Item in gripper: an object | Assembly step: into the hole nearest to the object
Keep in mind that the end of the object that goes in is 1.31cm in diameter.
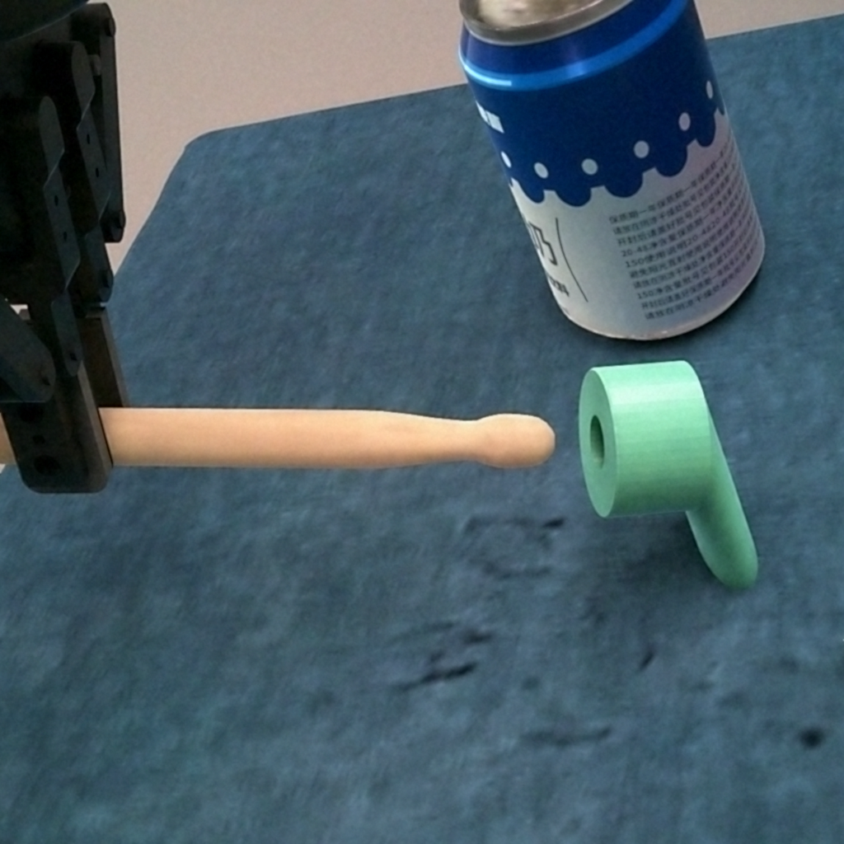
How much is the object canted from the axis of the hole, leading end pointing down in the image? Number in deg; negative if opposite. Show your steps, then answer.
Leading end at (554, 441)
50 mm back along its center line: (352, 439)
If it were straight, that would be at (351, 458)
The difference has a component of 20.0 px up in the image
At about 4.09 px/mm, that's 20.0 / 4.09 = 4.9 mm
Its tail end leans asin(4.9 / 50) = 6° that way, so its leading end points down in the image
=> 6
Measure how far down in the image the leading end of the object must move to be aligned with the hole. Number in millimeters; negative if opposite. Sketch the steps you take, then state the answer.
Leading end at (554, 441), hole at (597, 443)
Gap along the axis ≈ 11.2 mm
Pushed straight in, it lands at (598, 437)
Its miss has a component of 5.2 px up in the image
Scale that way ≈ 4.06 px/mm
Offset = 5.2 / 4.06 = 1.3 mm
=> 1.3
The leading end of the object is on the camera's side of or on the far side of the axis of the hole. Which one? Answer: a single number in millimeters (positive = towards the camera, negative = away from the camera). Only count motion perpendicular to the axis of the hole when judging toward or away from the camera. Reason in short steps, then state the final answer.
Leading end at (554, 441), hole at (597, 443)
Gap along the axis ≈ 11.2 mm
Pushed straight in, it lands at (598, 437)
Its miss has a component of 2.3 px towards the camera
Scale that way ≈ 0.98 px/mm
Offset = 2.3 / 0.98 = 2.3 mm
=> 2.3
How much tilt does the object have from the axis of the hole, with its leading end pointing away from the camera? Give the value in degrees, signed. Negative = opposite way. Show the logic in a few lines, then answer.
If it were straight, the object would be seen about 78° from end-on
It's seen about 93° from end-on
Its tail end leans 93 - 78 = 15° away from the camera, so its leading end points towards the camera
=> -15
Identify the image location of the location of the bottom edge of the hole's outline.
(599, 472)
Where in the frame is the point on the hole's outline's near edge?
(604, 442)
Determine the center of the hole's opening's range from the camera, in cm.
43.4 cm
